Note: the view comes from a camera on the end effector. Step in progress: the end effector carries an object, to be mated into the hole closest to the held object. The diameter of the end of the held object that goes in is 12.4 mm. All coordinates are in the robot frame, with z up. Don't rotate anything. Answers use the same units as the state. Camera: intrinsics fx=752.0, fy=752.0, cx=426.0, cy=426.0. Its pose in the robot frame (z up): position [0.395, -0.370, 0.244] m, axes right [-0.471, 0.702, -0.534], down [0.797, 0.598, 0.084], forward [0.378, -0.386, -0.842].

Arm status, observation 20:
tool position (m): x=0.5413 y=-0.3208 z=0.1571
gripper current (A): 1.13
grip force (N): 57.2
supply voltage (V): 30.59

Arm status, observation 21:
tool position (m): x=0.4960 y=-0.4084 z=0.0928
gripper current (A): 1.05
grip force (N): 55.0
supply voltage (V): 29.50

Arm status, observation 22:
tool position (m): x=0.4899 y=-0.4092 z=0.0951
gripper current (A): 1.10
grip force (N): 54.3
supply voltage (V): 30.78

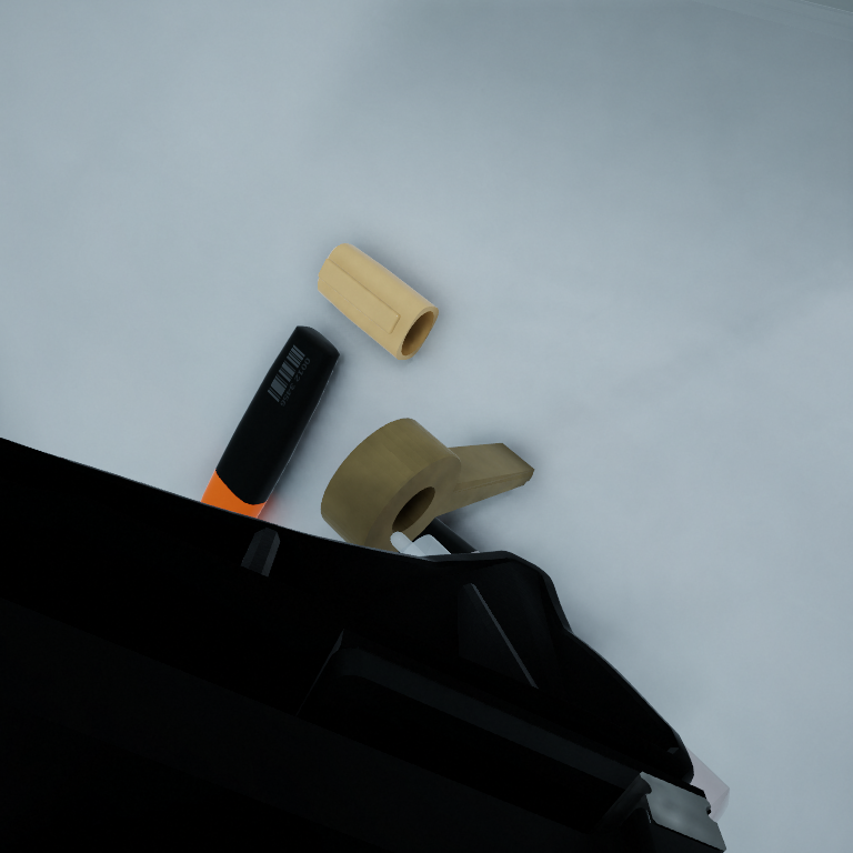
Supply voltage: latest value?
30.78 V

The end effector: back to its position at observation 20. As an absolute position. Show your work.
Now at x=0.4899 y=-0.4092 z=0.0951
Move by x=0.0514 y=0.0884 z=0.0620
x: 0.4899 + 0.0514 = 0.5413
y: -0.4092 + 0.0884 = -0.3208
z: 0.0951 + 0.0620 = 0.1571
Final answer: x=0.5413 y=-0.3208 z=0.1571

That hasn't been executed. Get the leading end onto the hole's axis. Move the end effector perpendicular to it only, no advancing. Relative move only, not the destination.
x=-0.0066 y=0.0000 z=-0.0043
